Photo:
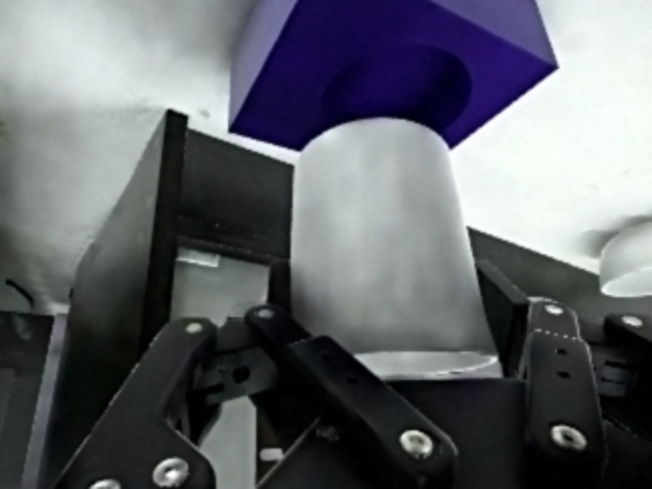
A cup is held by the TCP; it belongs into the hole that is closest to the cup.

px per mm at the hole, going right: 2.3

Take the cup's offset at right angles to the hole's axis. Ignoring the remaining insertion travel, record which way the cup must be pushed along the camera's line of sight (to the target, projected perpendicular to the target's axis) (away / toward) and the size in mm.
Away, 4 mm
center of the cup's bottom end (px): (370, 162)
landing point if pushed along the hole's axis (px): (364, 105)
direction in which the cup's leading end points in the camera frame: [-0.02, -0.92, 0.38]
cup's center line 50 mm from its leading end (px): (380, 277)
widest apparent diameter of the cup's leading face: 147 px
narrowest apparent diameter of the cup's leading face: 81 px
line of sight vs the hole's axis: 50.0°
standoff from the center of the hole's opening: 30 mm
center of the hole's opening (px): (394, 105)

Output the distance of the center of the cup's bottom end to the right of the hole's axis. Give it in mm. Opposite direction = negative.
-13

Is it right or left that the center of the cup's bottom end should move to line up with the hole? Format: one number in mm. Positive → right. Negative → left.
13
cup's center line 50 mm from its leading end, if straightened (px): (382, 276)
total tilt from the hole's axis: 1.3°
